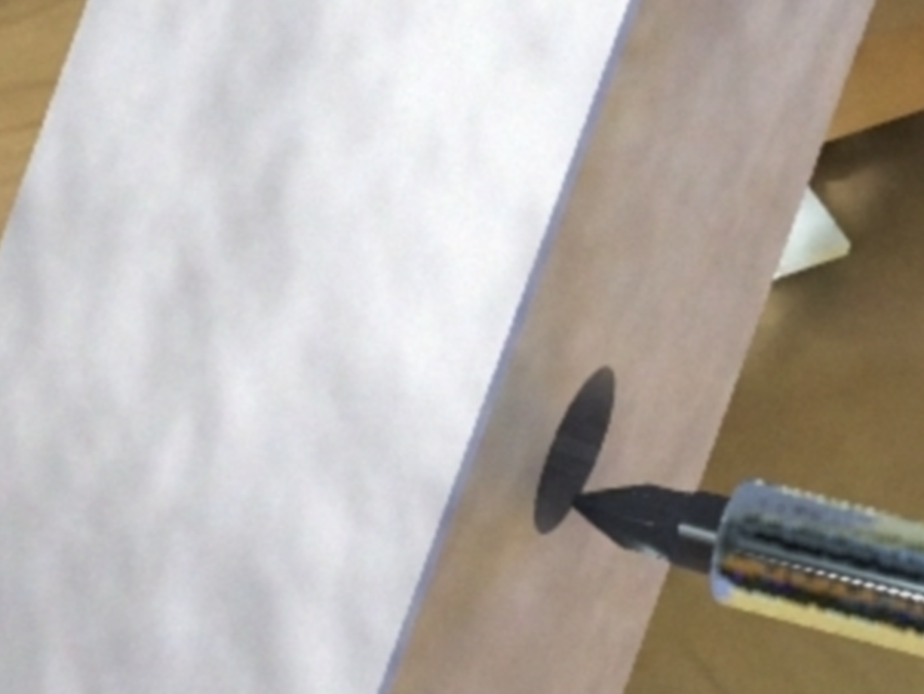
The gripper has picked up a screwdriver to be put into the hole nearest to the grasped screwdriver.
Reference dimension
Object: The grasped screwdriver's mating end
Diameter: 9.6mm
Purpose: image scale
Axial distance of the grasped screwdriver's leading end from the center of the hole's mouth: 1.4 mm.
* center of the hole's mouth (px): (575, 450)
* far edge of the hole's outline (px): (596, 459)
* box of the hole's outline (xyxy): [534, 365, 615, 534]
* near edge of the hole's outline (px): (553, 440)
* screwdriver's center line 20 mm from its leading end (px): (823, 563)
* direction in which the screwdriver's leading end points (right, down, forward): [-0.94, -0.20, 0.28]
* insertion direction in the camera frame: [-0.91, -0.33, 0.26]
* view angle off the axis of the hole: 75 degrees
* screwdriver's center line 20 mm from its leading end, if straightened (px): (815, 598)
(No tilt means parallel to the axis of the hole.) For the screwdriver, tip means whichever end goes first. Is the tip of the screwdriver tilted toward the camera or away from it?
away
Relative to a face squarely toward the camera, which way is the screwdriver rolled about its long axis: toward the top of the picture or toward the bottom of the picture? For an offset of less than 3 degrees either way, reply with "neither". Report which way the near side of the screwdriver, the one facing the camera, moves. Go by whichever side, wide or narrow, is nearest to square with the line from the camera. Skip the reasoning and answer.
down
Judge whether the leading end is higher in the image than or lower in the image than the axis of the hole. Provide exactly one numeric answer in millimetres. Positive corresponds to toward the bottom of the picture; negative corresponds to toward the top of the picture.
3.5
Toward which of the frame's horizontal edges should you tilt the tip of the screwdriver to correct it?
Toward the top edge
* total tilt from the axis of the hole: 8 degrees
